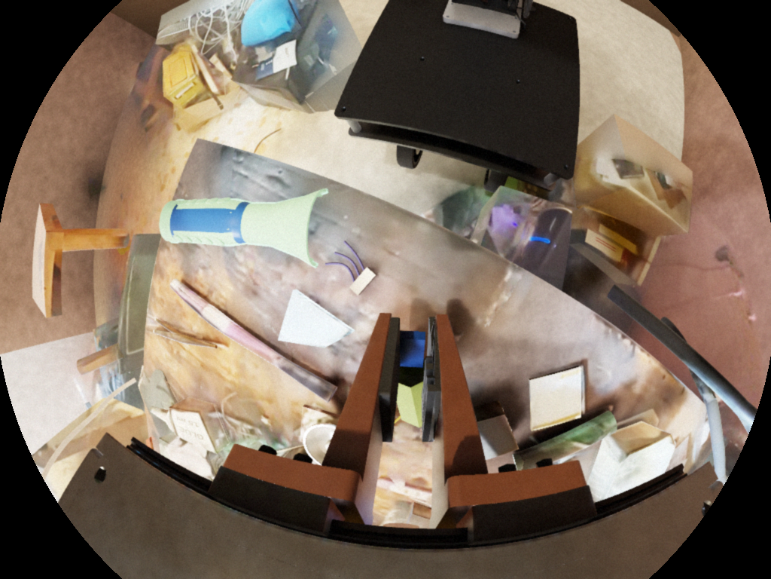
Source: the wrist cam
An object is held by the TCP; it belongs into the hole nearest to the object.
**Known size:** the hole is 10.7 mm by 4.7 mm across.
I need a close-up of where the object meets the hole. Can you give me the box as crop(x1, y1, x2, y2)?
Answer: crop(360, 300, 460, 400)
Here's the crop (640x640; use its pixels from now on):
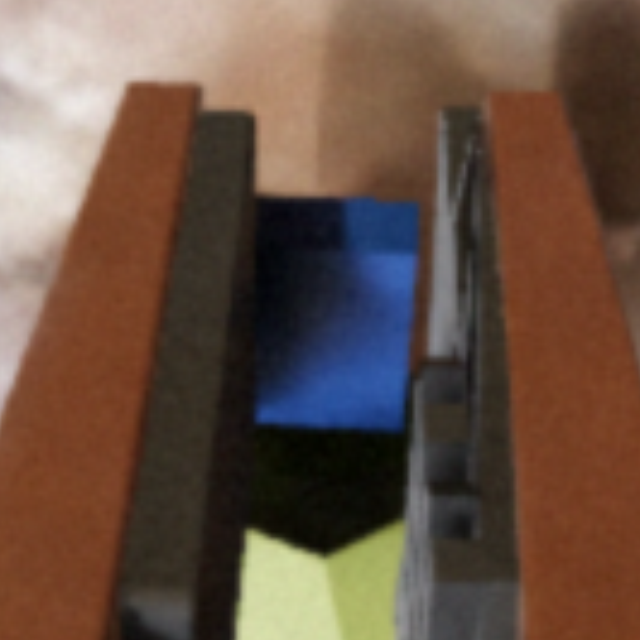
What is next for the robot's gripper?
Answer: Tilt the object's back end 7 deg left and 13 deg away from the camera, pivoting on its leading end. Turn it 2 deg counterclockwise, as seen from its back end. Shift the object 1.9 mm toward the camera. Then push it straight in.
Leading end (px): [326, 401]
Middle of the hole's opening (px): [331, 448]
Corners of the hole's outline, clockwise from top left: [253, 429], [413, 417], [412, 467], [248, 479]
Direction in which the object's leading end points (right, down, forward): [0.06, 0.77, 0.64]
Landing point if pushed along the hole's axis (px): [331, 428]
